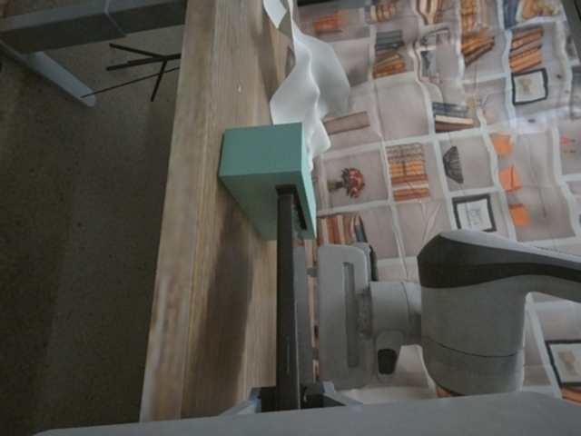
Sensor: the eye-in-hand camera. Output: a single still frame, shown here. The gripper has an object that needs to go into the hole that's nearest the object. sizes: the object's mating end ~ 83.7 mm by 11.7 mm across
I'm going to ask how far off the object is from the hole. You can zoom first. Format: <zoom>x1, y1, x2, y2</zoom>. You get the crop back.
<zoom>110, 106, 440, 436</zoom>
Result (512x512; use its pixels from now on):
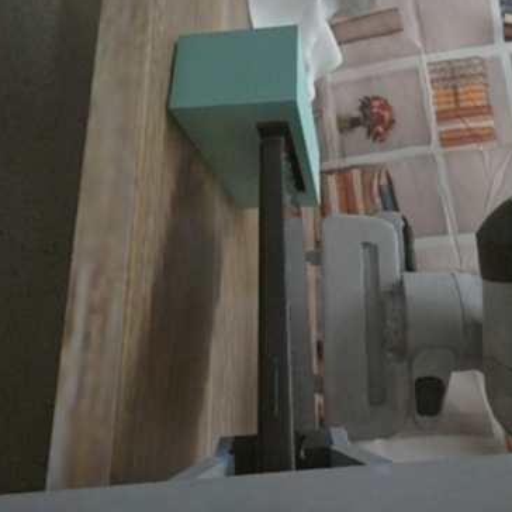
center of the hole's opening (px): [285, 163]
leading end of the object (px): [283, 179]
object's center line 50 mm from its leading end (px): [286, 262]
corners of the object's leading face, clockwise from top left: [261, 136], [283, 133], [302, 213], [283, 215]
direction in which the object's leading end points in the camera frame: [-0.02, -0.79, 0.61]
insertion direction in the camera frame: [0.02, -0.92, 0.39]
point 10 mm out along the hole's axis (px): [284, 180]
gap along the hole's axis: 11 mm
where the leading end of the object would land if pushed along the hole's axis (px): [284, 161]
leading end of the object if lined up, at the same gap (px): [284, 181]
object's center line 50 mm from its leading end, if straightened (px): [282, 271]
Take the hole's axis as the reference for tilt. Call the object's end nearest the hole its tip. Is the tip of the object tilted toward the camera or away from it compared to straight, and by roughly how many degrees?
Away from the camera, 15°
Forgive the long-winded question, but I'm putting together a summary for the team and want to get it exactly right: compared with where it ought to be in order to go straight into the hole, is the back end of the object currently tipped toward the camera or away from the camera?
Toward
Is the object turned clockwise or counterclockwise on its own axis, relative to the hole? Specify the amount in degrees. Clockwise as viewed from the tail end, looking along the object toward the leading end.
counterclockwise, 1°
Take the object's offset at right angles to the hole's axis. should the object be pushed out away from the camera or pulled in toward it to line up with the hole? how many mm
pushed out away from the camera, 3 mm
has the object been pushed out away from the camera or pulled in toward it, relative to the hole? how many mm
pulled in toward the camera, 3 mm
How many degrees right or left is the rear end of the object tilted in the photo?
3° right.
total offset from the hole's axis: 3 mm
